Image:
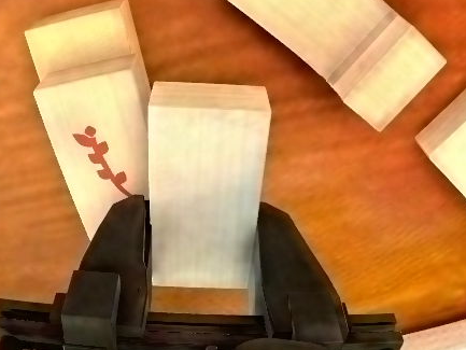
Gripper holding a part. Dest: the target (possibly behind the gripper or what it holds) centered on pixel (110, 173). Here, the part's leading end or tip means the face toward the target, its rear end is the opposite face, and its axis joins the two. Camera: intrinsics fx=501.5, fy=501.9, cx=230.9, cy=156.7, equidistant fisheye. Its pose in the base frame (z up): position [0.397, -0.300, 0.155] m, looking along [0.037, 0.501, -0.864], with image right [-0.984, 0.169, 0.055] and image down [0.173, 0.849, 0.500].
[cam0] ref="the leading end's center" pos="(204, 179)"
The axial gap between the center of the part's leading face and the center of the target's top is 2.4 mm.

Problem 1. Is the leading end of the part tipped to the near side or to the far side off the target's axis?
near side
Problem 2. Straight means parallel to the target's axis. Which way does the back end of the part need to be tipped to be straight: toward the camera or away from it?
The back end needs to be tipped toward the camera.
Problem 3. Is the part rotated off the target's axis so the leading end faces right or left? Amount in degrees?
0 degrees
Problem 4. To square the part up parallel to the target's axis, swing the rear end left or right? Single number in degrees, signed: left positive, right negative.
0
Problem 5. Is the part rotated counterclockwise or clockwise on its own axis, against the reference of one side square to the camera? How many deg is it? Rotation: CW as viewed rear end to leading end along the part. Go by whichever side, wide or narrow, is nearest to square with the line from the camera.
2 degrees clockwise
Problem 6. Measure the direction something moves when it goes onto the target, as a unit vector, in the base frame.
[0.00, 0.00, -1.00]
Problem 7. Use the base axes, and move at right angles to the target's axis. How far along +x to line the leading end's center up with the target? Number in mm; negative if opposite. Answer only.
27
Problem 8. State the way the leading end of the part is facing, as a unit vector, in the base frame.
[-0.02, -0.03, -1.00]
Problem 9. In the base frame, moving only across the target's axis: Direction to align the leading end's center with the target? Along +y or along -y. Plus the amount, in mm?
6 mm -y
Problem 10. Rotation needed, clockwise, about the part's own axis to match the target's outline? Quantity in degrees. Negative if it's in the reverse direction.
-14
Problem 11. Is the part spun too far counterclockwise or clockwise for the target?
Clockwise
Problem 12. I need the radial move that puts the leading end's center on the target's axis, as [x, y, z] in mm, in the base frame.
[27.1, -6.1, 0.0]
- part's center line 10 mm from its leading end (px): (204, 200)
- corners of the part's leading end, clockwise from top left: (153, 80), (265, 86), (245, 257), (155, 253)
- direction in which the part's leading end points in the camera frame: [-0.04, -0.53, 0.85]
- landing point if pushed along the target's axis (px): (204, 175)
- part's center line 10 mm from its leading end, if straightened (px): (204, 199)
